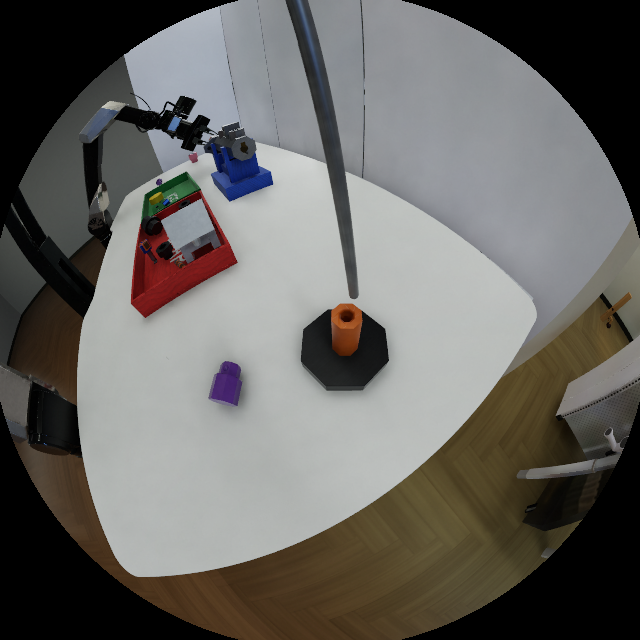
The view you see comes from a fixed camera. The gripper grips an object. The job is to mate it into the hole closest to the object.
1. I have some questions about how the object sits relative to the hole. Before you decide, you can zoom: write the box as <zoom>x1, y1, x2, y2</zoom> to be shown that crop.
<zoom>320, 240, 420, 340</zoom>
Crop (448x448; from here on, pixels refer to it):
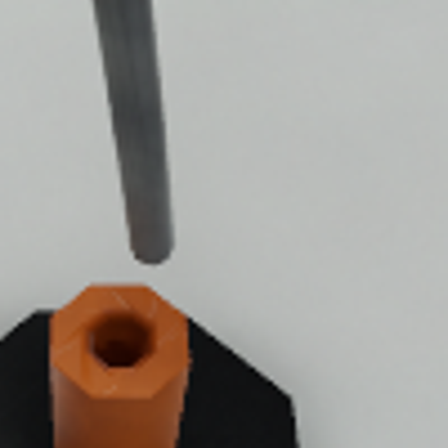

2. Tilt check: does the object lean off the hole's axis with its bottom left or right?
Right

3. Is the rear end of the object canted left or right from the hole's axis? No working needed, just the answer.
Left

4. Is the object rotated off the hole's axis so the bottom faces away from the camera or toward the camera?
Away

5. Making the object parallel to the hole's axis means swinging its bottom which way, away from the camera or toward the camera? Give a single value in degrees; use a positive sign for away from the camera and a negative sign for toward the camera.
-3

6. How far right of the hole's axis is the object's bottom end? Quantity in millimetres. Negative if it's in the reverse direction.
4

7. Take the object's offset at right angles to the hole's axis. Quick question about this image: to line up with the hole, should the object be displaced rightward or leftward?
It should be displaced leftward.

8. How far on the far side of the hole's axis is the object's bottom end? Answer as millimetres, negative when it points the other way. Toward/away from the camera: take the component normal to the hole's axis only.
7
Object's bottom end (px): [153, 253]
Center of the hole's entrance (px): [119, 338]
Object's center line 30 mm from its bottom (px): [135, 101]
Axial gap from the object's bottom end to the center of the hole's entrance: 12 mm
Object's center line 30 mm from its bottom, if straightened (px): [166, 94]
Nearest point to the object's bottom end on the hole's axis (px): [122, 289]
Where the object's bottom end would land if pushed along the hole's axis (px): [148, 303]
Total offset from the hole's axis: 8 mm
